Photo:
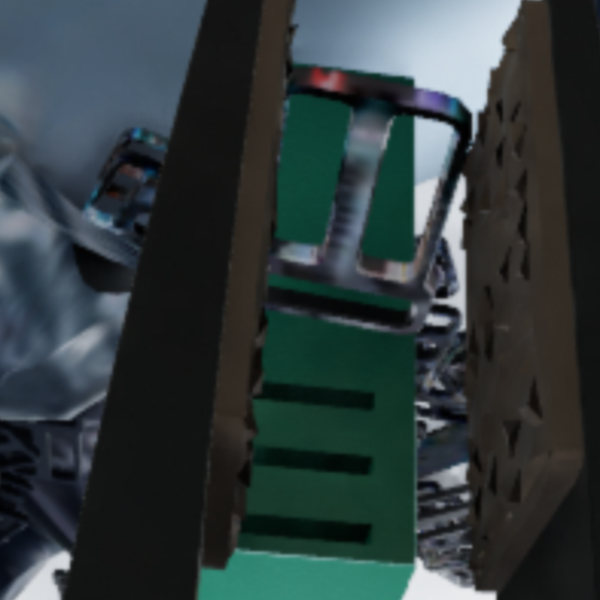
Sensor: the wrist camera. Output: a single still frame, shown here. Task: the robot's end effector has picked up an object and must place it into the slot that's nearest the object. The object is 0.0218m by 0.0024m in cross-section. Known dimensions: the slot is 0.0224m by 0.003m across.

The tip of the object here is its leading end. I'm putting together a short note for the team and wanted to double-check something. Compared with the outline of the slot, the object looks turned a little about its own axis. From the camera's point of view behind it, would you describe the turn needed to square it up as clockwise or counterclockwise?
Counterclockwise

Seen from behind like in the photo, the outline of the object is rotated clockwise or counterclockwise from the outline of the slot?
clockwise

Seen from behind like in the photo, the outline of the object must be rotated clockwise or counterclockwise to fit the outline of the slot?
counterclockwise

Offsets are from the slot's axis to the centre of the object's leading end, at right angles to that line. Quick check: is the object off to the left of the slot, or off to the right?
It's off to the right.

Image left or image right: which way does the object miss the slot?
Image right

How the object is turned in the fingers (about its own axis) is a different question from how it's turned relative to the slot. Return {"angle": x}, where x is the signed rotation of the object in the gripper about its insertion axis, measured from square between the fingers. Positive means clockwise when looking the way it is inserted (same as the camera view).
{"angle": 5.3}

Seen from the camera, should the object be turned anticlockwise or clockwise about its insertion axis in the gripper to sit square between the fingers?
Anticlockwise
